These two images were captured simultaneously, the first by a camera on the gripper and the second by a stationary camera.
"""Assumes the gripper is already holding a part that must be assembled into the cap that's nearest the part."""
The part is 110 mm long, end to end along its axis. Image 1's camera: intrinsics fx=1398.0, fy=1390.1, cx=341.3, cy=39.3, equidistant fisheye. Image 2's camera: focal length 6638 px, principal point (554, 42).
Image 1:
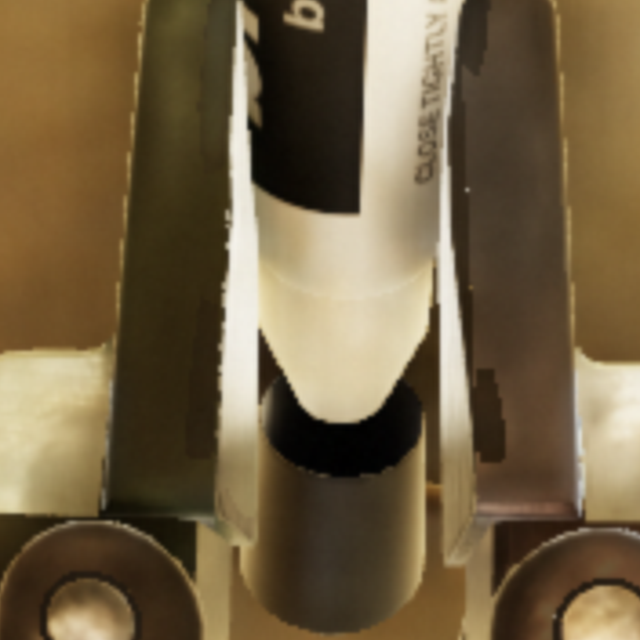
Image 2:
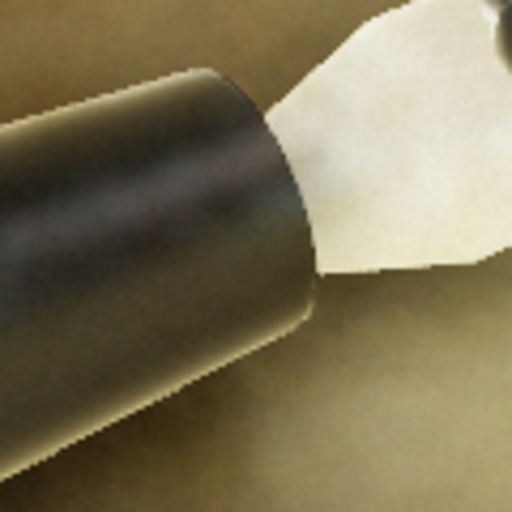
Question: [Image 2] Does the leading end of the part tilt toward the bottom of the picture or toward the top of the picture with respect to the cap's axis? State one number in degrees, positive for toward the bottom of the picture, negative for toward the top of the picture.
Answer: 1
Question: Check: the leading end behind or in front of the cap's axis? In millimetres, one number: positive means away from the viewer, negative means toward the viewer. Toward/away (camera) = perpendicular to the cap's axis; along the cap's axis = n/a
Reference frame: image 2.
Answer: 1.6
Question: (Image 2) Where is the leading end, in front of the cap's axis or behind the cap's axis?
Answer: Behind
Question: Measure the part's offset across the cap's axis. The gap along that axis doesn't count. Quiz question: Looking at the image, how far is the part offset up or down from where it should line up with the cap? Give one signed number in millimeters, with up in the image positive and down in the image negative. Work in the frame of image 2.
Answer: -0.9 mm
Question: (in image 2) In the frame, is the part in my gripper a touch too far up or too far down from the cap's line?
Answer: down
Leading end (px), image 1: (341, 389)
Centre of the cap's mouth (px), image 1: (341, 417)
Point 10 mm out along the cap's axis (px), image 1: (346, 341)
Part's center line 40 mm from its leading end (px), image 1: (351, 15)
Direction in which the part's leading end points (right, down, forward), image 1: [-0.02, 0.83, 0.56]
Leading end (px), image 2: (268, 207)
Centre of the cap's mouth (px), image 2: (244, 198)
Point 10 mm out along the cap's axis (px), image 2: (404, 134)
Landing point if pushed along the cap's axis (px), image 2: (241, 218)
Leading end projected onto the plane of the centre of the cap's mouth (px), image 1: (340, 401)
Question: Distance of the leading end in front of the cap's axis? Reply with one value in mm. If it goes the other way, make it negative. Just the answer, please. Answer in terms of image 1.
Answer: -1.9
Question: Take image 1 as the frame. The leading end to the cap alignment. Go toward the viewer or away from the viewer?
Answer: Toward
